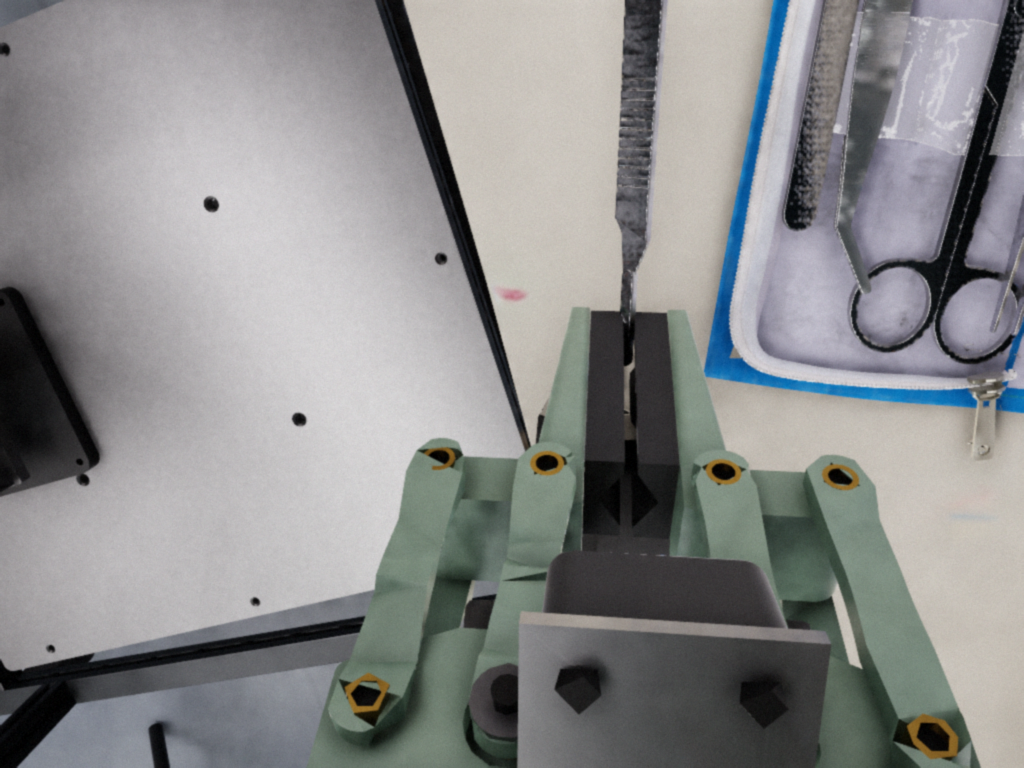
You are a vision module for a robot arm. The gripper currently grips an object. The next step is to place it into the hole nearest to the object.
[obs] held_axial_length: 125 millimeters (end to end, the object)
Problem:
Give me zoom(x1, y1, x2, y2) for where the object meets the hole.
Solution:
zoom(540, 260, 730, 450)
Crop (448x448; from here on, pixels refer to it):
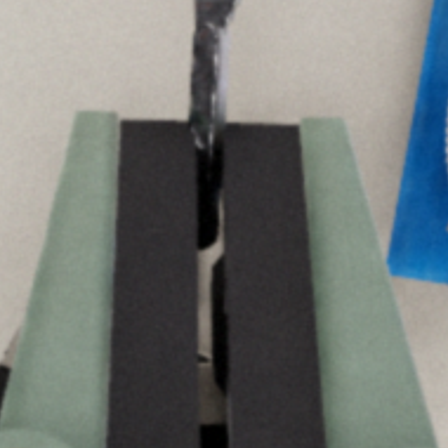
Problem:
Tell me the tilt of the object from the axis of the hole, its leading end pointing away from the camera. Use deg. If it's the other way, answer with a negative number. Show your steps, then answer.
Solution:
If it were straight, the object would be seen about 74° from end-on
It's seen about 72° from end-on
Its back end leans 74 - 72 = 2° towards the camera, so its leading end points away from the camera
Answer: 2
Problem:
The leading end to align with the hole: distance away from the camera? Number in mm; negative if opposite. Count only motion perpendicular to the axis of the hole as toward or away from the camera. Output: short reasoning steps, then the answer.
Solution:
Leading end at (199, 249), hole at (184, 356)
Gap along the axis ≈ 10.7 mm
Pushed straight in, it lands at (186, 348)
Its miss has a component of 8.0 px away from the camera
Scale that way ≈ 3.21 px/mm
Offset = 8.0 / 3.21 = 2.5 mm
Answer: -2.5
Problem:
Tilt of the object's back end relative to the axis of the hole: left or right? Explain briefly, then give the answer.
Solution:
Leading end at (199, 249)
20 mm back along its center line: (210, 52)
If it were straight, that would be at (224, 52)
The difference has a component of 14.0 px left
At about 10.4 px/mm, that's 14.0 / 10.4 = 1.3 mm
Its back end leans asin(1.3 / 20) = 4° that way, so its leading end points right
Answer: left
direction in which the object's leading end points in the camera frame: [-0.01, 0.95, 0.33]
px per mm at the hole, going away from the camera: 3.2
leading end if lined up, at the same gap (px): (197, 256)
